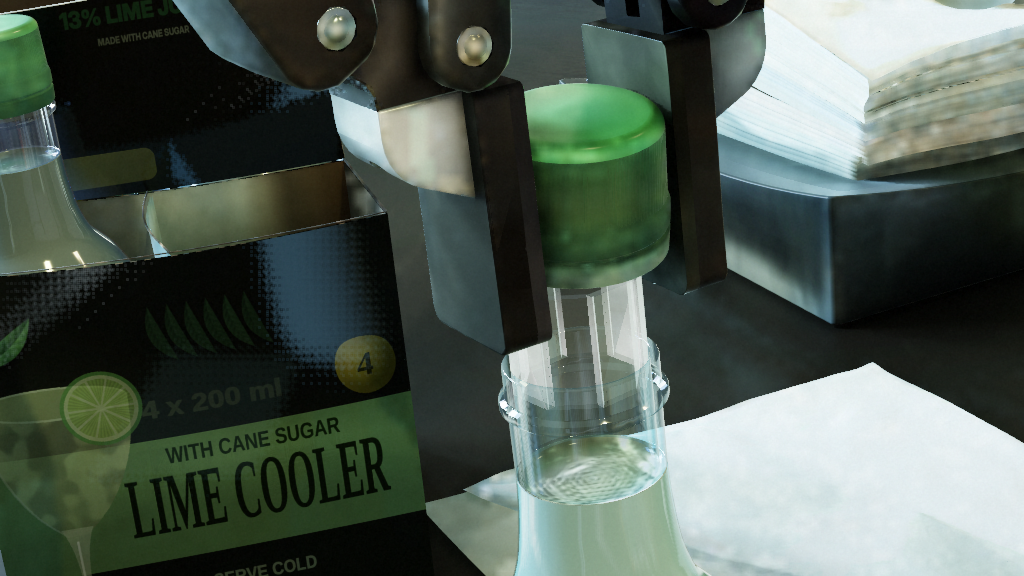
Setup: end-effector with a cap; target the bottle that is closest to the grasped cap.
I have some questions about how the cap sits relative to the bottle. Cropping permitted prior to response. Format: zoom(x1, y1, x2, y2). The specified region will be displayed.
zoom(440, 0, 770, 330)
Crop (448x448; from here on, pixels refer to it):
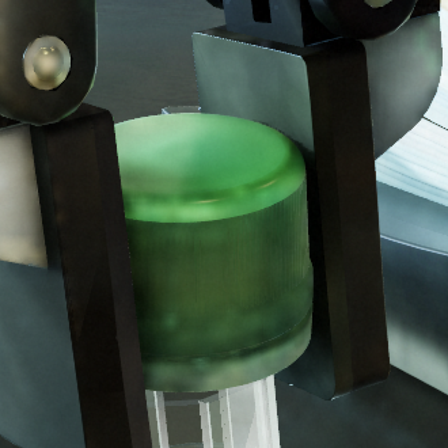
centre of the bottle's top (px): [177, 370]
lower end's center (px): [188, 336]
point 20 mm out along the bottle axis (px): [158, 190]
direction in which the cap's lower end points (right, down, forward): [0.04, 0.88, 0.47]
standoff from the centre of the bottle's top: 0.41 cm
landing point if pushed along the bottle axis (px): [192, 372]
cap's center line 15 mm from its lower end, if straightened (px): [174, 199]

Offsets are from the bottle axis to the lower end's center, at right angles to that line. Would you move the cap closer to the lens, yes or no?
No

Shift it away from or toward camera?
Away

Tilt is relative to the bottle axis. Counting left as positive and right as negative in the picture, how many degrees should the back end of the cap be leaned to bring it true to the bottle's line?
4°

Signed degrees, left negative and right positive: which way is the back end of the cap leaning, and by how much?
+4°

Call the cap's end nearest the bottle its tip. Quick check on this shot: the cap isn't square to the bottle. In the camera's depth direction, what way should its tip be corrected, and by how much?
Toward the camera, 6°
